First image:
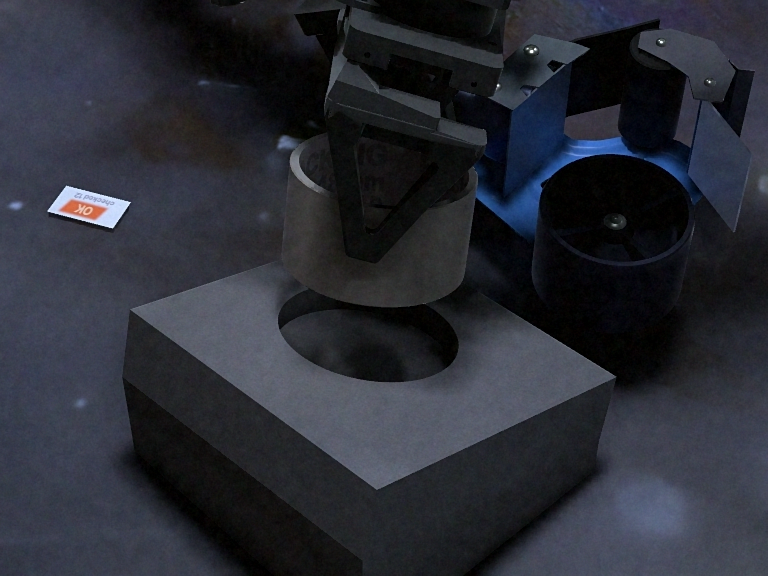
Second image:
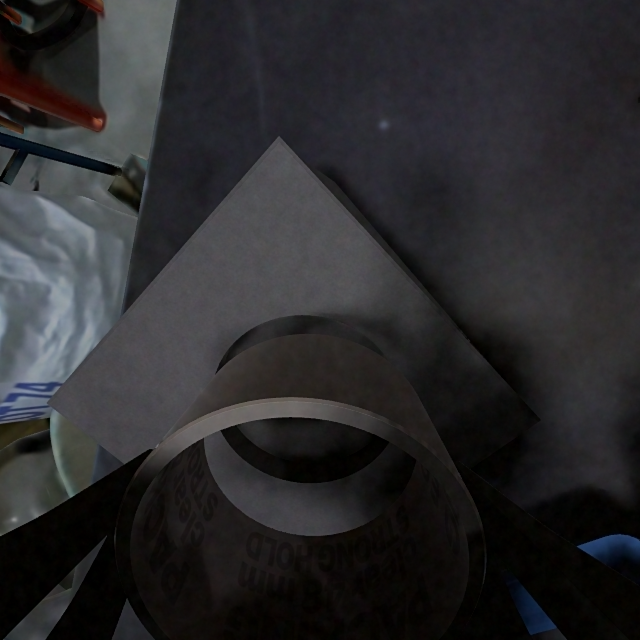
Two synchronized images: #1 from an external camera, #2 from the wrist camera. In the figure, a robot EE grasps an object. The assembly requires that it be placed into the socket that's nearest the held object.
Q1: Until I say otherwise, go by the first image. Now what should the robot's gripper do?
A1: Tilt the object's tail end 3° right, pivoting on its leading end. Move the object 3.9 mm right and 4.5 mm towards the camera. Then guide it straight in.
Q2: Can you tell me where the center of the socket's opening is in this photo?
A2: (368, 331)
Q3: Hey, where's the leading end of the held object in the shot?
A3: (373, 262)
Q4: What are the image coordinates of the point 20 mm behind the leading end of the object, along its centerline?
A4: (377, 223)
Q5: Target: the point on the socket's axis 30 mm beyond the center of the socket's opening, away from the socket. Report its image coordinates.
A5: (379, 275)
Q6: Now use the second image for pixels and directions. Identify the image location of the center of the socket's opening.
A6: (305, 405)
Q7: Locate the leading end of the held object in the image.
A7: (310, 447)
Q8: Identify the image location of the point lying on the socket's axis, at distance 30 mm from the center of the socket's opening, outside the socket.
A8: (297, 447)
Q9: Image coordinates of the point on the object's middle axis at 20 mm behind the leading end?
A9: (306, 485)
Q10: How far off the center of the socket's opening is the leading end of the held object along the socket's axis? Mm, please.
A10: 33.9 mm
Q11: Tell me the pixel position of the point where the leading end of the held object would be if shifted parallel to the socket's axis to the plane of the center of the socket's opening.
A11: (315, 399)
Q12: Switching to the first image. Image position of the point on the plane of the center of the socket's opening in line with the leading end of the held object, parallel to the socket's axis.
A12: (361, 324)
